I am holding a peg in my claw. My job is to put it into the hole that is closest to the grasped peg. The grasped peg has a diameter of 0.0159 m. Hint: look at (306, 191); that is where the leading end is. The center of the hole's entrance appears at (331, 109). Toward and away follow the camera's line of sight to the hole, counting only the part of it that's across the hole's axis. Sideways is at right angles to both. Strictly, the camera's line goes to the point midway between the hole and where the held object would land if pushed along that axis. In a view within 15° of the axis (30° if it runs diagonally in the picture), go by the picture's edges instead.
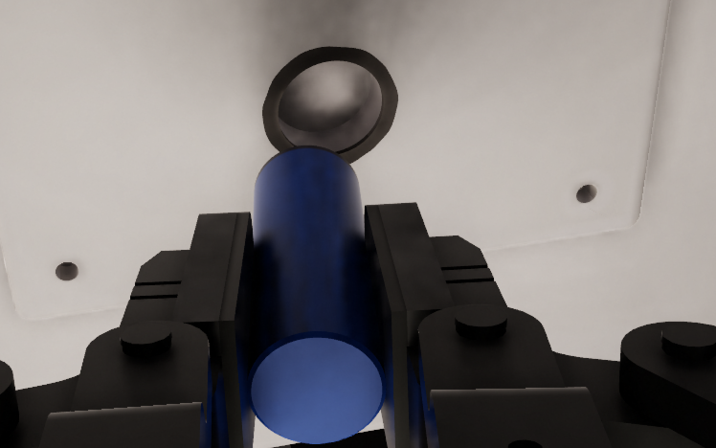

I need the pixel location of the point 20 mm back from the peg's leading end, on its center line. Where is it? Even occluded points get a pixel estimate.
(310, 259)
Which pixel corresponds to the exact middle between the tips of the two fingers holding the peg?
(311, 297)
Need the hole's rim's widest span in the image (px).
108
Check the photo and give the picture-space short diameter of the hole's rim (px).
92
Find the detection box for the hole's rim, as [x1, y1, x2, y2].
[278, 61, 383, 155]
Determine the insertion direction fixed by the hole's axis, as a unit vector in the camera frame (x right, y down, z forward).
[-0.17, -0.53, 0.83]
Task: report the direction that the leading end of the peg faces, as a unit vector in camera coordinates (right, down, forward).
[0.01, -0.46, 0.89]
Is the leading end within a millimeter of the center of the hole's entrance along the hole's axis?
no
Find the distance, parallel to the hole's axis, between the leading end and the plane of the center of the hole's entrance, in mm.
13.5 mm
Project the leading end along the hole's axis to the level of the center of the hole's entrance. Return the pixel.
(289, 146)
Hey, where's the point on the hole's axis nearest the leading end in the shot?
(351, 152)
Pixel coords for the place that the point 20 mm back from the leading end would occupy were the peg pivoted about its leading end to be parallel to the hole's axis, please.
(336, 269)
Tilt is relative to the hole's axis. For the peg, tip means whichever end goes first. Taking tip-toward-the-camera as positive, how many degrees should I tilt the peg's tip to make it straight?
8 degrees
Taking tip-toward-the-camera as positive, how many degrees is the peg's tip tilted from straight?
-8 degrees
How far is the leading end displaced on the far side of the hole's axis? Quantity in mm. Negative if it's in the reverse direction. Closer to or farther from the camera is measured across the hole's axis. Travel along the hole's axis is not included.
3.4
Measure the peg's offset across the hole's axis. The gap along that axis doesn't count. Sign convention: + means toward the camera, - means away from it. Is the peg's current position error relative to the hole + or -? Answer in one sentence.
The error is -.
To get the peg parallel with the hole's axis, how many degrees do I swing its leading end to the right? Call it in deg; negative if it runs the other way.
-8
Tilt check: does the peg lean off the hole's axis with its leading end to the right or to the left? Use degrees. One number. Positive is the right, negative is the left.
8
